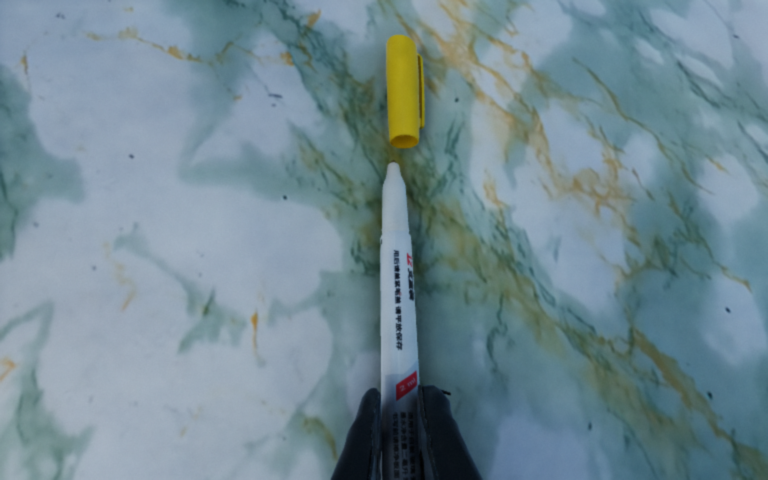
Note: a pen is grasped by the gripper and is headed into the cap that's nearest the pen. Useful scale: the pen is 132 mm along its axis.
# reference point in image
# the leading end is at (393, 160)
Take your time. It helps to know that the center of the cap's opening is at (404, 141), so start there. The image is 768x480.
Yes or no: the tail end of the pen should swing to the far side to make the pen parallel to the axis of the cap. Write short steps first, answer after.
If it were straight, the pen would be seen about 64° from end-on
It's seen about 49° from end-on
Its tail end leans 64 - 49 = 15° to the near side, so its leading end points to the far side
So: yes

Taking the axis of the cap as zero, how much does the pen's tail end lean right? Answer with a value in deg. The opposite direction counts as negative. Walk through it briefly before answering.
Leading end at (393, 160)
50 mm back along its center line: (397, 287)
If it were straight, that would be at (396, 296)
The difference has a component of 1.9 px right
At about 3.12 px/mm, that's 1.9 / 3.12 = 0.6 mm
Its tail end leans asin(0.6 / 50) = 1° that way, so its leading end points left
So: +1

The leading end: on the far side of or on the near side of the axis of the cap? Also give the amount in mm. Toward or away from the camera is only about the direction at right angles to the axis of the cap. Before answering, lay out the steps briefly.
Leading end at (393, 160), cap at (404, 141)
Gap along the axis ≈ 5.4 mm
Pushed straight in, it lands at (392, 147)
Its miss has a component of 5.0 px to the far side
Scale that way ≈ 1.34 px/mm
Offset = 5.0 / 1.34 = 3.7 mm
So: far side, 3.7 mm
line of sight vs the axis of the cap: 61°
